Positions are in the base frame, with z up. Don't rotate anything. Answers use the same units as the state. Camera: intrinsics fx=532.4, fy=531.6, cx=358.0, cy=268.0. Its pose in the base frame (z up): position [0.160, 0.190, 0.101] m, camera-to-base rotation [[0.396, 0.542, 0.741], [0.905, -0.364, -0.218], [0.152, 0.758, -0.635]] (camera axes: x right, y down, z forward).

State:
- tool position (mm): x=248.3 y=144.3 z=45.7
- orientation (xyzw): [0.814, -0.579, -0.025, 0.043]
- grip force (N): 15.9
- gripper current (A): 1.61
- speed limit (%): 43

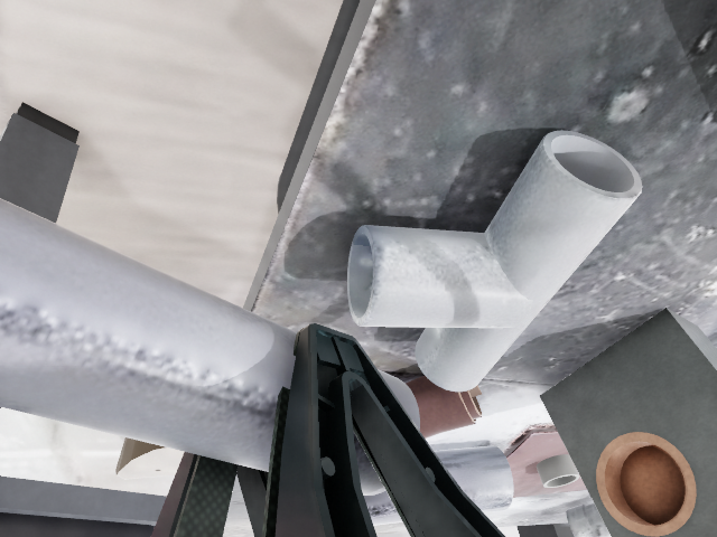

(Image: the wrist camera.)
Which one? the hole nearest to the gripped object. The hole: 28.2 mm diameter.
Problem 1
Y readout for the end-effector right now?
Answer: 144.3 mm
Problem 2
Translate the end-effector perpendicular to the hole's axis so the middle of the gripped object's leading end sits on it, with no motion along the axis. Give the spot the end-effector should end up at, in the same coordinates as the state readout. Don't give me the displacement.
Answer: x=248.3 y=144.3 z=46.1
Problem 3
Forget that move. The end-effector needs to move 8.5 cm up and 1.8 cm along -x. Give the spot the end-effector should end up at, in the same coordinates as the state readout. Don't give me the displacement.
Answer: x=230.3 y=144.3 z=130.7
